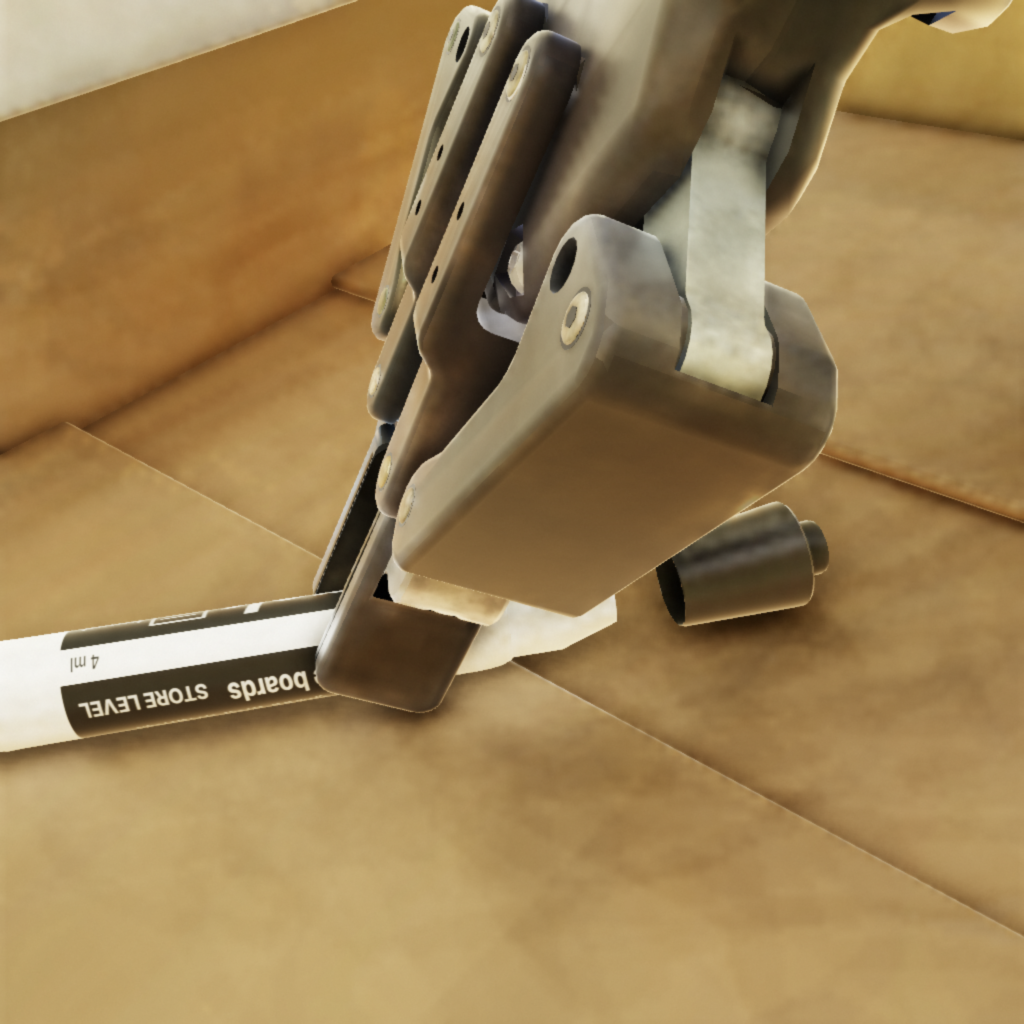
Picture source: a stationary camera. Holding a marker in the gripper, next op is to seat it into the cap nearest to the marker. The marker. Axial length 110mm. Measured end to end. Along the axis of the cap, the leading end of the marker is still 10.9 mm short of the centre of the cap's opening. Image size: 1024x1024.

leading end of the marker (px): (612, 598)
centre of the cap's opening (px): (671, 584)
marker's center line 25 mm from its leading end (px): (469, 621)
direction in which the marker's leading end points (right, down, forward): [0.99, -0.15, 0.05]
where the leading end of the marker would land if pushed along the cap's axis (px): (671, 583)
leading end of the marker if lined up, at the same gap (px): (612, 599)
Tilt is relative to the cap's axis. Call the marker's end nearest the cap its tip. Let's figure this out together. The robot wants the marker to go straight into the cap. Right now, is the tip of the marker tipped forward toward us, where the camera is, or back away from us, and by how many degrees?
Forward toward us, 5 degrees.
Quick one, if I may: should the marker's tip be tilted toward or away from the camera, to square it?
Away
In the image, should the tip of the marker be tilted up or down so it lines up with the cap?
up
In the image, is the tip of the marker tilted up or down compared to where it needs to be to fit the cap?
down
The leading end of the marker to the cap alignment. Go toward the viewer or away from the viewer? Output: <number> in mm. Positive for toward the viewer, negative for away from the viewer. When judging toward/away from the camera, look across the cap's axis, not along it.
0
